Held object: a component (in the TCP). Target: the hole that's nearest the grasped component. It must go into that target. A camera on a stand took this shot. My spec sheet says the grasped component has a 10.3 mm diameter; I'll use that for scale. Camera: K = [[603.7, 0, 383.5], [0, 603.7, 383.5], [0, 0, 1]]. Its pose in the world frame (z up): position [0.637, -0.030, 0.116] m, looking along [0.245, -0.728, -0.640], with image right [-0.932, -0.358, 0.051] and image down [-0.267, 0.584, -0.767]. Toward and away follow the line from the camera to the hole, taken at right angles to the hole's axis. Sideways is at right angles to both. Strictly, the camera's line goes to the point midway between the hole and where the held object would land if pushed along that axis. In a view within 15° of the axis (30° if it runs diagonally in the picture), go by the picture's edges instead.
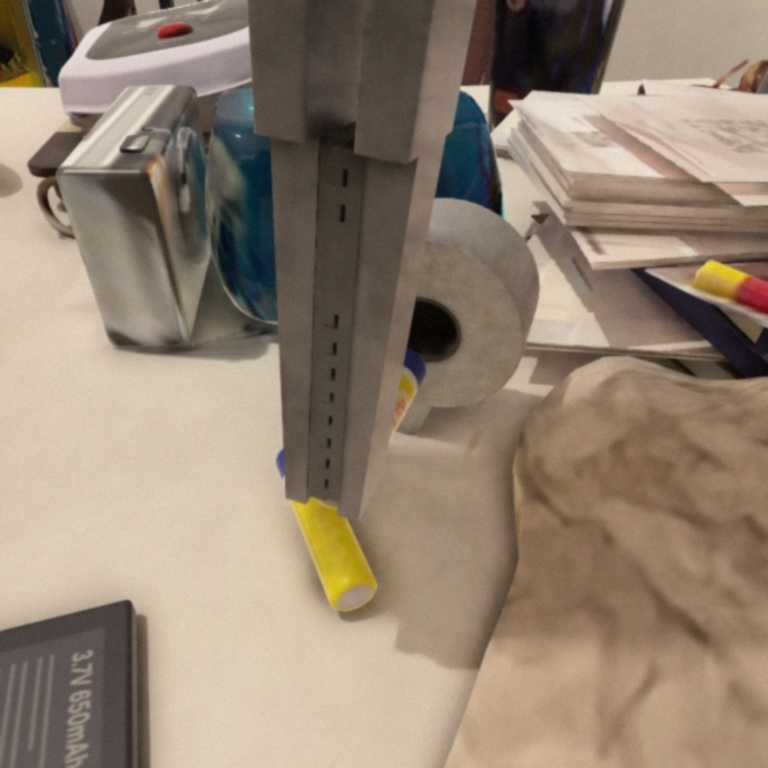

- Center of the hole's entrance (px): [424, 330]
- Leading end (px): [407, 362]
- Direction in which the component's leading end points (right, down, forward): [0.34, -0.53, 0.78]
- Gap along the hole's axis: 11 mm
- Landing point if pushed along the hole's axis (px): [421, 336]
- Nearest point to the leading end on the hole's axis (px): [410, 356]
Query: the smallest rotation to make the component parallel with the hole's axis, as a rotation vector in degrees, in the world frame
[-5, 0, 0]
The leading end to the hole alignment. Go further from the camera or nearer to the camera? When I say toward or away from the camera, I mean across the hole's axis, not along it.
Nearer
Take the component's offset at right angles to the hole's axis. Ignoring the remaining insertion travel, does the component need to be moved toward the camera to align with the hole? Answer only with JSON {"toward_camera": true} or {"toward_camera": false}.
{"toward_camera": true}
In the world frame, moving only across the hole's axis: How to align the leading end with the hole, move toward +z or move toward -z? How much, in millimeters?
2 mm +z
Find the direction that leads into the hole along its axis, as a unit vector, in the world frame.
[0.02, -1.00, 0.00]
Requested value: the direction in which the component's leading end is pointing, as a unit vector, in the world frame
[0.02, -1.00, -0.08]
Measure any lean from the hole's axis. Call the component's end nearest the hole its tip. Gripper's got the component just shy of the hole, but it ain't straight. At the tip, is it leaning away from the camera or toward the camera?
Away
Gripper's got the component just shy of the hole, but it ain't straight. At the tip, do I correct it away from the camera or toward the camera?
Toward
